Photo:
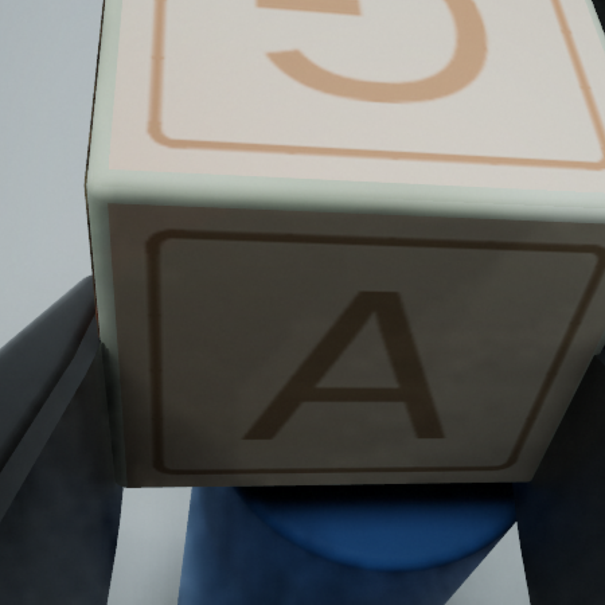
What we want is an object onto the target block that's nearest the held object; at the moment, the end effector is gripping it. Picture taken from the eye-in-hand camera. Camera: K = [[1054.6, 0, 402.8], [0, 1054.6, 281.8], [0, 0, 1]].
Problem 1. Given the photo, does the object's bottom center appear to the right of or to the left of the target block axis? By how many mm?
6.4 mm left

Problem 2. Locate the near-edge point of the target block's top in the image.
[329, 558]

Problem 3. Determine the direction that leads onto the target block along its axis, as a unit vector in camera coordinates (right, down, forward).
[-0.21, 0.53, 0.82]

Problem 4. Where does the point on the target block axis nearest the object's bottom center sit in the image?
[395, 371]

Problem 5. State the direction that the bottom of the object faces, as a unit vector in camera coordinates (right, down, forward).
[-0.18, 0.64, 0.75]

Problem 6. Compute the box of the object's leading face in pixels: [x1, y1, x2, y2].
[110, 195, 539, 497]

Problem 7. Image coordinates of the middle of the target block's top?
[386, 392]

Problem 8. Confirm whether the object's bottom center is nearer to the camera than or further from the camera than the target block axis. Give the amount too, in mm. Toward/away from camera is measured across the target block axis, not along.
1.0 mm further

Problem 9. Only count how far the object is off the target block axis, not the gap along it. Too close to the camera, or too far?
Too far.

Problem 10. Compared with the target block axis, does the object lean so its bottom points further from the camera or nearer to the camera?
Nearer

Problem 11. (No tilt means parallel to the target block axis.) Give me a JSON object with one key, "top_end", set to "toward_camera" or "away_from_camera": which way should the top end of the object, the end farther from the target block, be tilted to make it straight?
{"top_end": "toward_camera"}

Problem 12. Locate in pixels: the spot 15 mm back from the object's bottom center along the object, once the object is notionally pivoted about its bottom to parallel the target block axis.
[354, 219]

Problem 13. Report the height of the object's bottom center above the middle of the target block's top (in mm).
3.6

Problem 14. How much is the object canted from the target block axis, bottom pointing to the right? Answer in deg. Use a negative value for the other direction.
3

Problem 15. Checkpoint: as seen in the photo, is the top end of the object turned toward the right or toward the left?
left

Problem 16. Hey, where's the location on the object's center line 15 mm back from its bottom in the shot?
[348, 196]

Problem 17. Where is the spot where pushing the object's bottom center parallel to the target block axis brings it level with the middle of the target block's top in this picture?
[313, 354]

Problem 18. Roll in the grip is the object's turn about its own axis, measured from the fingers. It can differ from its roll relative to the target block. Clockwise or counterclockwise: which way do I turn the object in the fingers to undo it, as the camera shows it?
clockwise

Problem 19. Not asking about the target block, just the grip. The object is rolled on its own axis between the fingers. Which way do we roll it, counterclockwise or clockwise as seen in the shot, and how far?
Clockwise, 3°
